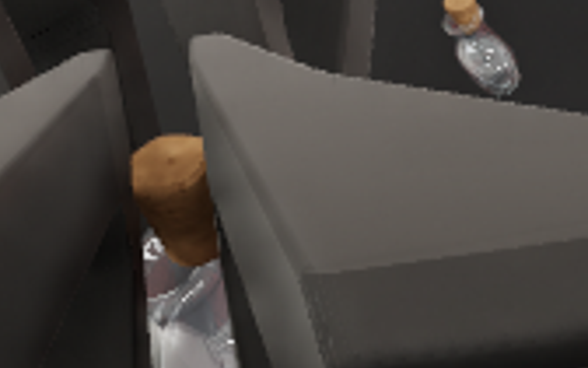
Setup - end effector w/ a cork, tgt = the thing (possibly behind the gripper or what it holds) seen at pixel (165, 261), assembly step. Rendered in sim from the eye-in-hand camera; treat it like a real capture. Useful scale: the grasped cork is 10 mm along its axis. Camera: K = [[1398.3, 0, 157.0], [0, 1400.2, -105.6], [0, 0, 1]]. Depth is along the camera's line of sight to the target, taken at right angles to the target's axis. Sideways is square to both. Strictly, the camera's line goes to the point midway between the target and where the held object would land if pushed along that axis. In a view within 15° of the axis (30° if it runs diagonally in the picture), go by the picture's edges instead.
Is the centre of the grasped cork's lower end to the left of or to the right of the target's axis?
Right
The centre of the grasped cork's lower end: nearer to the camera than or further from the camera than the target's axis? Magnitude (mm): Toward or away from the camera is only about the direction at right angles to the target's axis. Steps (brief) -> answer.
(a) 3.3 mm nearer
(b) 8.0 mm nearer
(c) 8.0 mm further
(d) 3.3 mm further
Leading end at [201, 249], target at [165, 261]
Gap along the axis ≈ 1.1 mm
Pushed straight in, it lands at [207, 257]
Its miss has a component of 25.3 px nearer to the camera
Scale that way ≈ 7.63 px/mm
Offset = 25.3 / 7.63 = 3.3 mm
Answer: a
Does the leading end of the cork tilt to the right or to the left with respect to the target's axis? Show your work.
Leading end at [201, 249]
10 mm back along its center line: [164, 160]
If it were straight, that would be at [140, 173]
The difference has a component of 27.1 px to the right
At about 12.46 px/mm, that's 27.1 / 12.46 = 2.2 mm
Its rear end leans asin(2.2 / 10) = 13° that way, so its leading end points to the left
Answer: Left
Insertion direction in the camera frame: [0.51, 0.73, 0.46]
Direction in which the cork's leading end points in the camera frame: [0.31, 0.84, 0.45]
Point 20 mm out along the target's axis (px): [39, 107]
